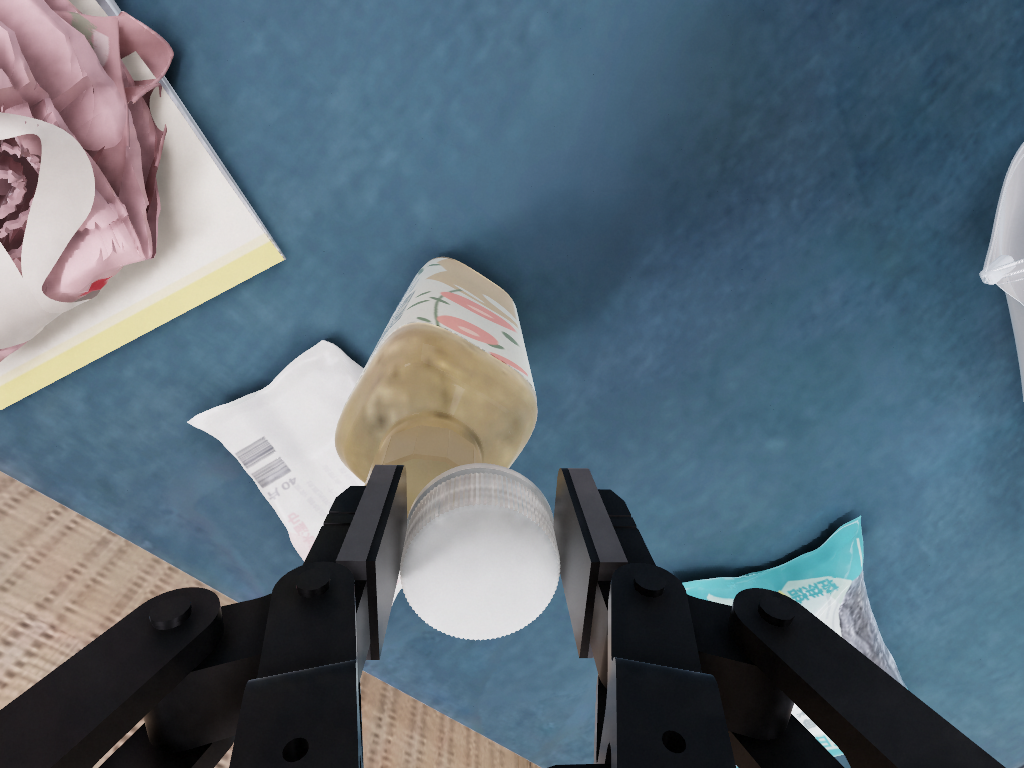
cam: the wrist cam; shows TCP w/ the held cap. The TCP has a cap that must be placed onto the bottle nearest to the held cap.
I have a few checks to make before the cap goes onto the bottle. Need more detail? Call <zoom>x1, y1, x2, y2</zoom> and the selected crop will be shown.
<zoom>280, 340, 660, 720</zoom>
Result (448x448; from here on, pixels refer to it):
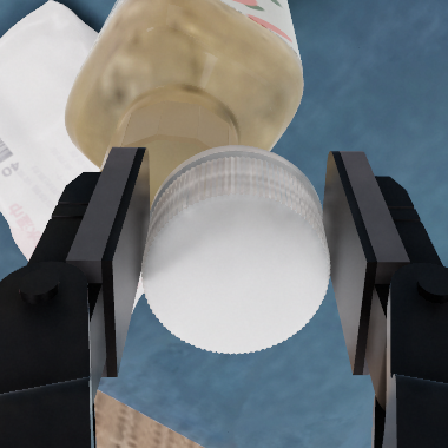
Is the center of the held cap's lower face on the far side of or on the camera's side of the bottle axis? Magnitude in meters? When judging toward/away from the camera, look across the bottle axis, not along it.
Far side, 0.0024 m
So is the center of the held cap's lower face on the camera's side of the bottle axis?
No
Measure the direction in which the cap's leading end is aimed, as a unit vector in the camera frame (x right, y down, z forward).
[-0.06, -0.27, 0.96]
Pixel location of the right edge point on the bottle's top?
[241, 200]
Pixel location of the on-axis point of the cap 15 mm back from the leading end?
[236, 265]
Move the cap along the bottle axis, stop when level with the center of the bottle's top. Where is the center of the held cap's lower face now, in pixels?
[236, 209]
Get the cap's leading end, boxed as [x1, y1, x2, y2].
[148, 144, 322, 299]
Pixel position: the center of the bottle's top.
[169, 196]
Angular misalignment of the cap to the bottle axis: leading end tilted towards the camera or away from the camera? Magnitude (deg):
Away, 8 deg
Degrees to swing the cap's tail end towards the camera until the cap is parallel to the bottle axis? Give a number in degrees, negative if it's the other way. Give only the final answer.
-8
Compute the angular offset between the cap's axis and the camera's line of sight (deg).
31 deg
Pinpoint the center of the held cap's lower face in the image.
[236, 224]
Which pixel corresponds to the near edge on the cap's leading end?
[244, 144]
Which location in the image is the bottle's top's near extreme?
[172, 134]
